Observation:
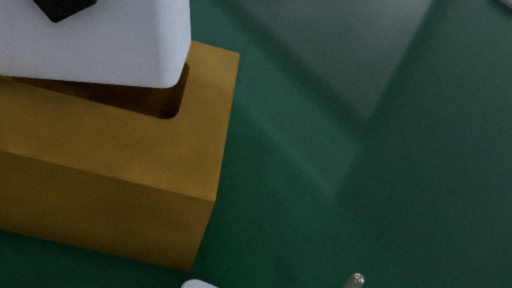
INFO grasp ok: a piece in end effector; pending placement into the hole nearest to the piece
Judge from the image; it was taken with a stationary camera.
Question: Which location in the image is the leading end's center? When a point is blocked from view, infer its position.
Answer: [95, 57]
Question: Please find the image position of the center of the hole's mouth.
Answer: [93, 66]
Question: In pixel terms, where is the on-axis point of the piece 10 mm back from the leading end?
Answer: [90, 30]
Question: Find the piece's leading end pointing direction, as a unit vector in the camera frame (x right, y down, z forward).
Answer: [-0.03, 0.75, 0.66]
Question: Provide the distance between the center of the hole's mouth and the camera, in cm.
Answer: 21.1 cm
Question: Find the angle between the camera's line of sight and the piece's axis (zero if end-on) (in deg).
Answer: 57
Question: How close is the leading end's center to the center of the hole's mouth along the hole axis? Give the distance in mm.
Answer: 7 mm
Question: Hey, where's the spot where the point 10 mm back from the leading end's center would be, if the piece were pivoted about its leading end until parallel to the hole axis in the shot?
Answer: [98, 31]
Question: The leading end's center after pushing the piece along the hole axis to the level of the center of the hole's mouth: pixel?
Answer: [93, 73]
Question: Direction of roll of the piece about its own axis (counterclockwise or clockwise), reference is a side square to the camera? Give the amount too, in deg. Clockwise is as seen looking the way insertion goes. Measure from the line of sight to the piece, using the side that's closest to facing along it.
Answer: 22 deg clockwise
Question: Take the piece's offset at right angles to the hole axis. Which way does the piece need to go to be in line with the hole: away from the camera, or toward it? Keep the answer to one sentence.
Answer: It needs to go away from the camera.
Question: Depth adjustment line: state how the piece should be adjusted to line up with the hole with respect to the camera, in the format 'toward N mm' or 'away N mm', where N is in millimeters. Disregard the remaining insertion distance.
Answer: away 4 mm
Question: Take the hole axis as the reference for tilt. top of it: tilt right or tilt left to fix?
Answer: right
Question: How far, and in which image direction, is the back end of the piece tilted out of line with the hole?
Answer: 13° to the left
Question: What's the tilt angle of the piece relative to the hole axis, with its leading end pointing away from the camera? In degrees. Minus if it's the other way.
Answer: -4
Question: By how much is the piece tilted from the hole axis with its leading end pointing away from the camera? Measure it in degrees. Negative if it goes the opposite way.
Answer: -4
